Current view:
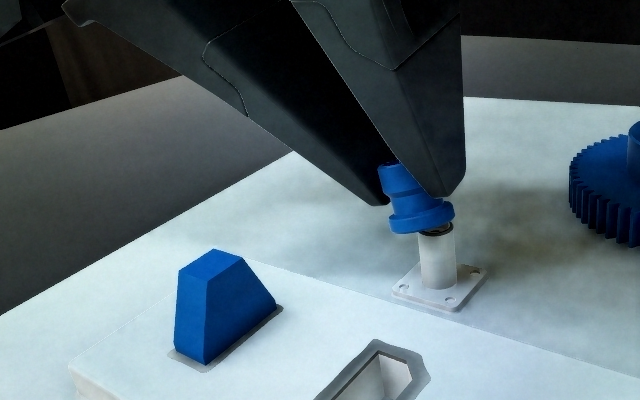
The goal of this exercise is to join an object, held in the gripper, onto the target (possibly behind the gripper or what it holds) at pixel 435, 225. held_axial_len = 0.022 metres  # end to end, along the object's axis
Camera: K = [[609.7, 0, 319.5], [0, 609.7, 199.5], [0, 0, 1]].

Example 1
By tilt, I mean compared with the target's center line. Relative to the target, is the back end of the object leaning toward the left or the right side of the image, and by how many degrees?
Toward the left side, 9 degrees
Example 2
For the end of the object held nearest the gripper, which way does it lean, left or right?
left
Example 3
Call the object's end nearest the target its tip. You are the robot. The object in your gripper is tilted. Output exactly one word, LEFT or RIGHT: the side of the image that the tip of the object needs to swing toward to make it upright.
LEFT
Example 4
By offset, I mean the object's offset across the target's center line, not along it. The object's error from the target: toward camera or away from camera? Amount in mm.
Toward camera, 4.2 mm.
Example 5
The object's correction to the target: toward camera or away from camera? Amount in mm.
Away from camera, 4.2 mm.
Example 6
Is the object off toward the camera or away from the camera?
toward the camera
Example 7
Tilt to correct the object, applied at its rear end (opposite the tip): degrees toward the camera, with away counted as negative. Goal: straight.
17°
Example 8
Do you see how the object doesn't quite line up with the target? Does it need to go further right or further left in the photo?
It needs to go further right.
